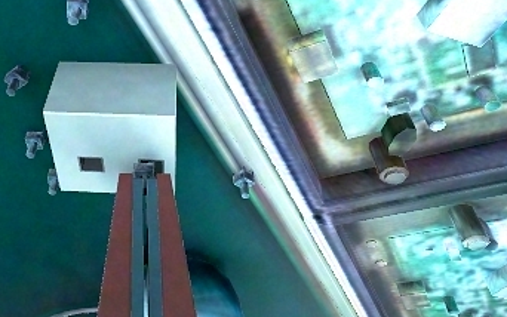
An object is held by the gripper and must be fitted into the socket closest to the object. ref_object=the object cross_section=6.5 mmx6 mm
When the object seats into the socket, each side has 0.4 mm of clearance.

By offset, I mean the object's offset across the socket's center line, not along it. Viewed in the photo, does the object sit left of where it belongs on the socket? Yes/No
Yes

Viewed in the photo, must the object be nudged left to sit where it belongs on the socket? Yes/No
No

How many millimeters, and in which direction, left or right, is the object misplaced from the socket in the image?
2.1 mm, left

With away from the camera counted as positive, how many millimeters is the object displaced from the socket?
-2.4 mm

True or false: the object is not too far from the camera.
True

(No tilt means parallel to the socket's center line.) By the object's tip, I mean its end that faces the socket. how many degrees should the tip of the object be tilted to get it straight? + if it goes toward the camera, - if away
+11°
